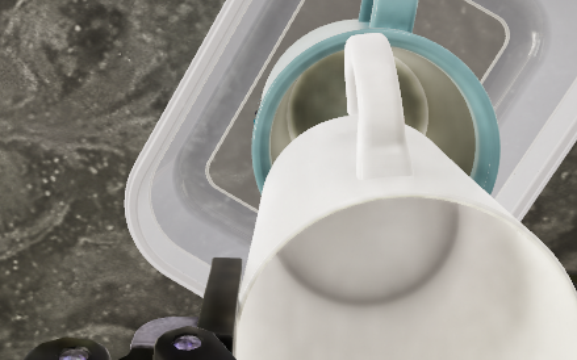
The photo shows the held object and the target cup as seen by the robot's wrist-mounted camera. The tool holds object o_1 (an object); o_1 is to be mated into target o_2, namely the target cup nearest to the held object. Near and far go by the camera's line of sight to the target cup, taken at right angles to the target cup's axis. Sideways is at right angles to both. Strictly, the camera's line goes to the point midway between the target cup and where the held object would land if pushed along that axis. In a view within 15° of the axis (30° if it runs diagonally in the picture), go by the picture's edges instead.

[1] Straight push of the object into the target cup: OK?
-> No. Swing the object's back end 4.2° towards the camera, pivoting on its leading end. Shift the object 10.9 mm right and 16.0 mm towards the camera. Then push it straight in.
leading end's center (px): (359, 211)
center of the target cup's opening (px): (374, 152)
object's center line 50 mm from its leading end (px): (382, 283)
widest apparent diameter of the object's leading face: 201 px
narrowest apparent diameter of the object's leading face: 187 px
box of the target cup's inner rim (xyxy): [261, 39, 490, 259]
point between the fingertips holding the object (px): (383, 289)
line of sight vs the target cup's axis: 13.5°
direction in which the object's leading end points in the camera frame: [0.07, -0.20, 0.98]
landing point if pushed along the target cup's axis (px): (358, 206)
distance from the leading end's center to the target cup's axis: 19.3 mm
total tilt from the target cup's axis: 4.3°
